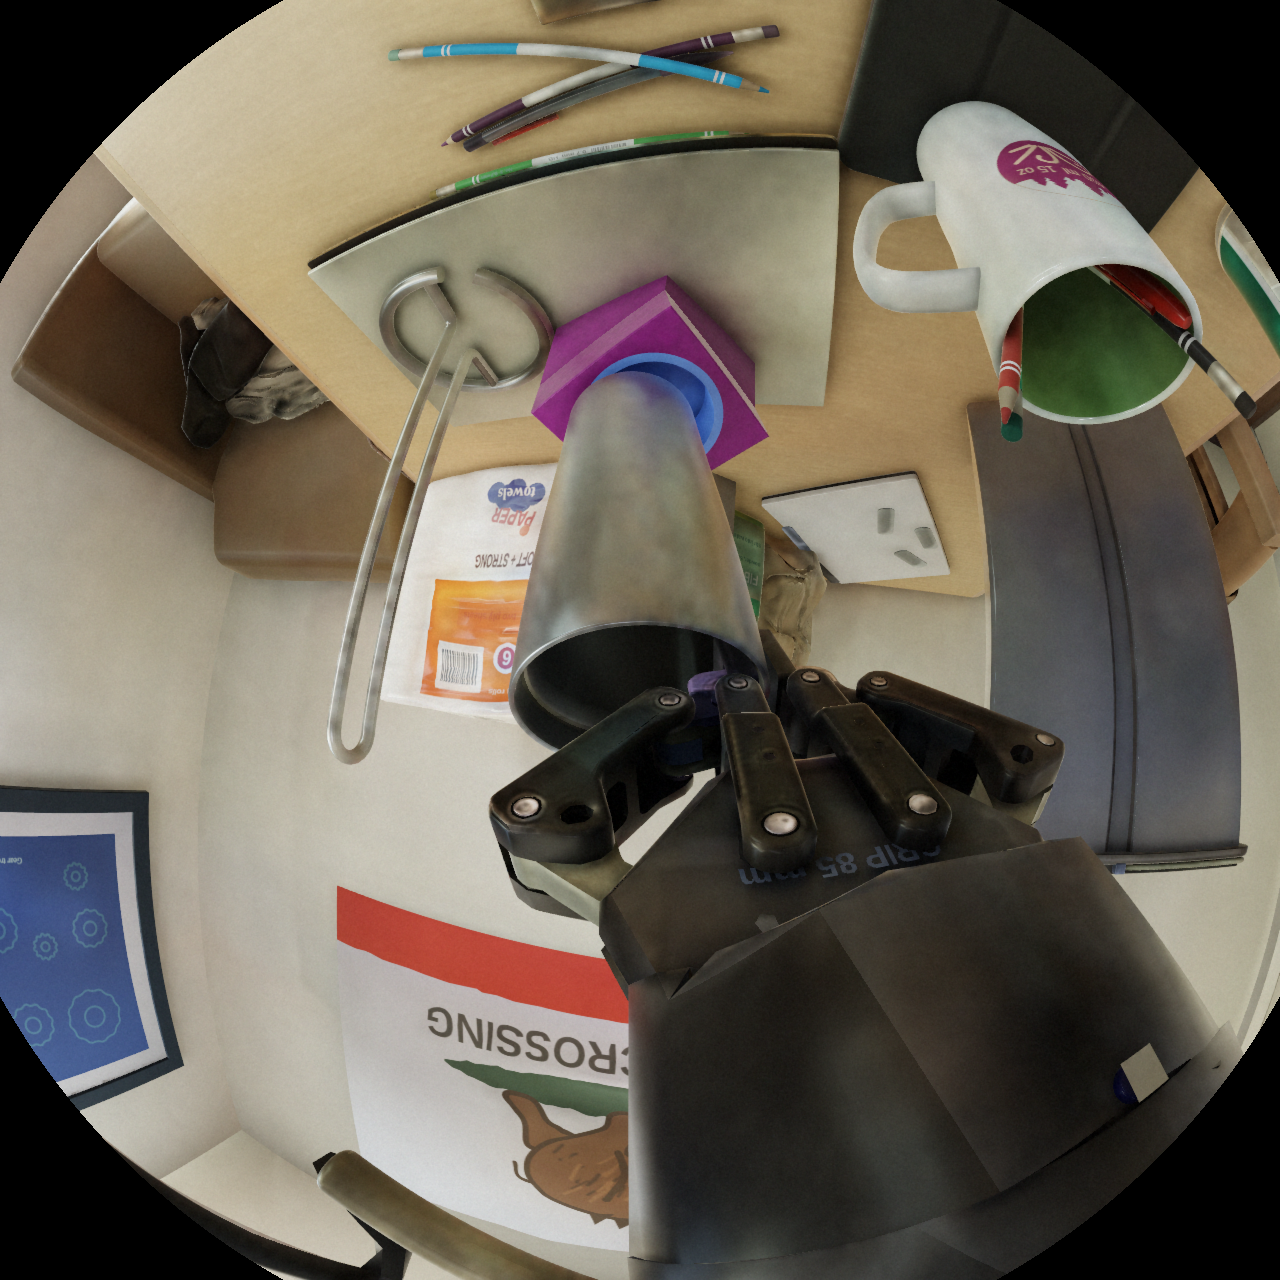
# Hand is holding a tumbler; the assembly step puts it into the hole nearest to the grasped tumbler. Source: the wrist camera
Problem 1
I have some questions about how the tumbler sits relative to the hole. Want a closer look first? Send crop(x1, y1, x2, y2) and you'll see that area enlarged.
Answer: crop(430, 350, 980, 900)
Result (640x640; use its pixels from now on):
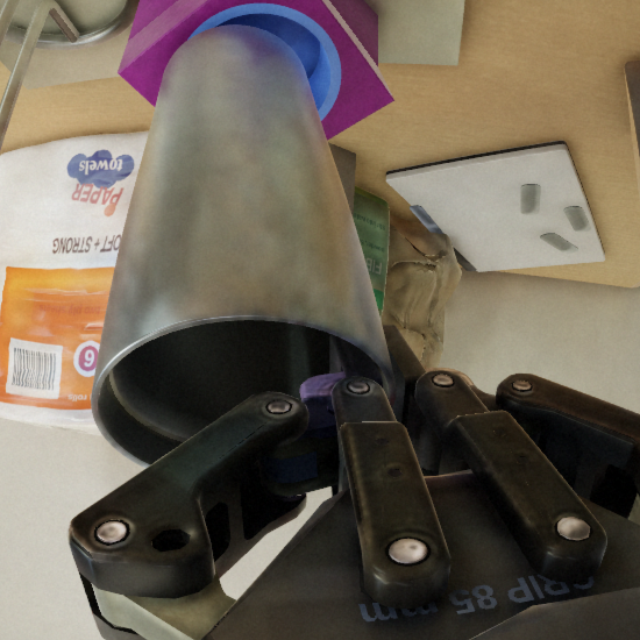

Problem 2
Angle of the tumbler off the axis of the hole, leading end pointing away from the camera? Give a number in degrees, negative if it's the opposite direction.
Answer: 2

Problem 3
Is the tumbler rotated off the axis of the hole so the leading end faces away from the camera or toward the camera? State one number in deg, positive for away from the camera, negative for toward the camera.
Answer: 2
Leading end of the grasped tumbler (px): x=234, y=90
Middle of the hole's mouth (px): x=259, y=79
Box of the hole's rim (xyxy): [186, 13, 330, 138]
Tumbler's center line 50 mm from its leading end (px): x=236, y=139
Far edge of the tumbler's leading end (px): x=240, y=151
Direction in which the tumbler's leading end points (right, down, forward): [-0.03, -0.76, 0.65]
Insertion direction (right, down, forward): [-0.03, -0.78, 0.62]
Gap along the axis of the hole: 11.4 mm
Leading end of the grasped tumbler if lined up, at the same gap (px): x=260, y=89
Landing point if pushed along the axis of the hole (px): x=234, y=80
